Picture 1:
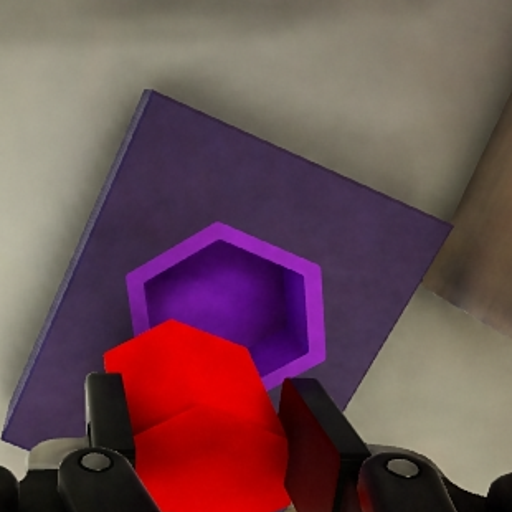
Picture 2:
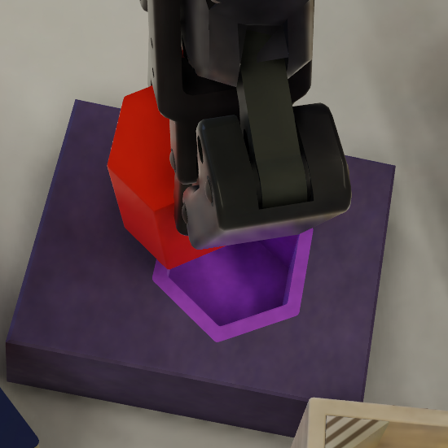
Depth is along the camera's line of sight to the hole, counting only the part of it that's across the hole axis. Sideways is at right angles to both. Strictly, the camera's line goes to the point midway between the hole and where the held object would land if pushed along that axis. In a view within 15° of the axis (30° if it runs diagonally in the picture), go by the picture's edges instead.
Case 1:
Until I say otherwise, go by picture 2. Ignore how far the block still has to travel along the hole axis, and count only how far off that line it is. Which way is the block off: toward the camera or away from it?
Away from the camera, 7.0 mm.
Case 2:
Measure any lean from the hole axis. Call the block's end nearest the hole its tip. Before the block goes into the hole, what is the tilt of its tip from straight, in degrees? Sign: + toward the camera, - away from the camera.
-6.0°
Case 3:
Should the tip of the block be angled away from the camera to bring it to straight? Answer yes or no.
no
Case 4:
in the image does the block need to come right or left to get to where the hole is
right
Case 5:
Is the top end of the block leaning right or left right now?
Left
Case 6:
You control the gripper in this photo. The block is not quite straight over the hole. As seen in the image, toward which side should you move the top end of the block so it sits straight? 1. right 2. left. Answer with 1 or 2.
1
